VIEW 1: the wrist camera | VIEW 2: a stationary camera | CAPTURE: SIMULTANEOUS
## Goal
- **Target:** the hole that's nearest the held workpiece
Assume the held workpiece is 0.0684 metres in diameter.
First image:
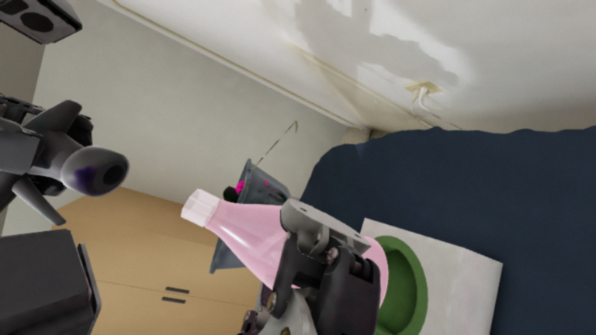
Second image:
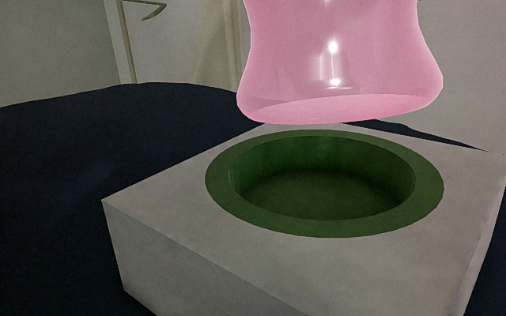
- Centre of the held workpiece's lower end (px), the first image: (363, 279)
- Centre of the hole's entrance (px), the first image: (381, 285)
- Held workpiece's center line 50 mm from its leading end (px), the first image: (310, 256)
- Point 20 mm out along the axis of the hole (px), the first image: (364, 280)
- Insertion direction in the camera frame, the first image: [0.89, 0.37, 0.27]
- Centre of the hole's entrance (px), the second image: (318, 168)
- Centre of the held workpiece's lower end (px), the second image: (334, 106)
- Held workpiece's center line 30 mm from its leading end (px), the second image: (329, 17)
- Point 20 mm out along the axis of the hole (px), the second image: (319, 119)
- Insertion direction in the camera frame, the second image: [0.04, 0.91, 0.42]
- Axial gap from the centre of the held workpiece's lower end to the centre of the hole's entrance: 25.3 mm
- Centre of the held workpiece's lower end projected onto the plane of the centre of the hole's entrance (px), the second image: (331, 170)
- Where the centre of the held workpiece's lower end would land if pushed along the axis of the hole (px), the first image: (386, 286)
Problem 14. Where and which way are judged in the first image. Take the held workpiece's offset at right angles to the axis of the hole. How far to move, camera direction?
5.1 mm away from the camera.
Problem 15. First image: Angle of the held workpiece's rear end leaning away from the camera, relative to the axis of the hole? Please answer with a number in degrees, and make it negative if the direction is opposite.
7
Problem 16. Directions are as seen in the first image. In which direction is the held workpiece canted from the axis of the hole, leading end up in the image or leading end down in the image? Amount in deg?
Down, 7 deg
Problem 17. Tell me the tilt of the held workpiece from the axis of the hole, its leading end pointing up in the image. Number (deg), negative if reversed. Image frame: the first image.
-7
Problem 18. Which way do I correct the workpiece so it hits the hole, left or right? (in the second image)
left
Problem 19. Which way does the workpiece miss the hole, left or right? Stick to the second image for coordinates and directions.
right
